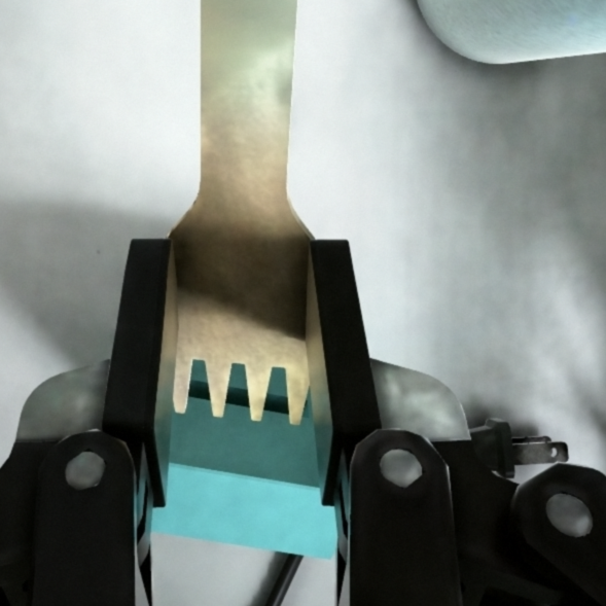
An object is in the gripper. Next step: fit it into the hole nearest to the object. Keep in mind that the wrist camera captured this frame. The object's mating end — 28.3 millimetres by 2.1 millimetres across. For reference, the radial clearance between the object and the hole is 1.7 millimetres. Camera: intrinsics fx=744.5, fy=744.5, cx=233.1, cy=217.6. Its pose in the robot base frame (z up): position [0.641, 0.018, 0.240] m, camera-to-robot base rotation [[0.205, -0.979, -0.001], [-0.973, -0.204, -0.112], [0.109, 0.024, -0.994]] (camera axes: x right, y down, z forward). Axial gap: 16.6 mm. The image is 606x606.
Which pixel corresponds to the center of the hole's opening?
x=243, y=397
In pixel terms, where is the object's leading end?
x=237, y=414
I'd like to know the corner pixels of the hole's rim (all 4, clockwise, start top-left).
x=178, y=377, x=307, y=400, x=309, y=418, x=176, y=394
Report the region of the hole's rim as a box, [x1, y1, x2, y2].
[176, 377, 309, 418]
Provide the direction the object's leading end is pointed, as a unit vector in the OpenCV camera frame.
[-0.02, 0.87, 0.49]
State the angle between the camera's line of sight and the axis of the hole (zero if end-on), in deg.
46 degrees
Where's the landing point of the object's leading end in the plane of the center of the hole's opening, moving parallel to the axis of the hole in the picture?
x=219, y=469
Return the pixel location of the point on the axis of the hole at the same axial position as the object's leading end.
x=261, y=345
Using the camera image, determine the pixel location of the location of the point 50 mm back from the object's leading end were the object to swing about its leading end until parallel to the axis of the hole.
x=309, y=204
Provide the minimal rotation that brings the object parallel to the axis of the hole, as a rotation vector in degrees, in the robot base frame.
[6, -3, -11]
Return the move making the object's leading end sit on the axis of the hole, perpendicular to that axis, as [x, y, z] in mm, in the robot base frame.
[11.3, -5.3, -18.7]
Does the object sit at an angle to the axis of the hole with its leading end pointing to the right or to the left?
Right
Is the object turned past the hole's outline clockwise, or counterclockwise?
clockwise
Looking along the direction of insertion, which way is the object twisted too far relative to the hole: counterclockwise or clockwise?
clockwise
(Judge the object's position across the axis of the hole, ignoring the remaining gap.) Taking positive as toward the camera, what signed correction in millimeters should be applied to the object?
-22.5 mm
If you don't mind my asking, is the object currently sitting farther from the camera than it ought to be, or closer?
closer
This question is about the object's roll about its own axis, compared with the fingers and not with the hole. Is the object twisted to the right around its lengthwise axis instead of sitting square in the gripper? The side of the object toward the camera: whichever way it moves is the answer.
No
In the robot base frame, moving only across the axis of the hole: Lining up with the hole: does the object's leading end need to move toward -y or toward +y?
-y
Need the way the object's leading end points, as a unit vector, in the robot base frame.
[-0.86, -0.22, -0.47]
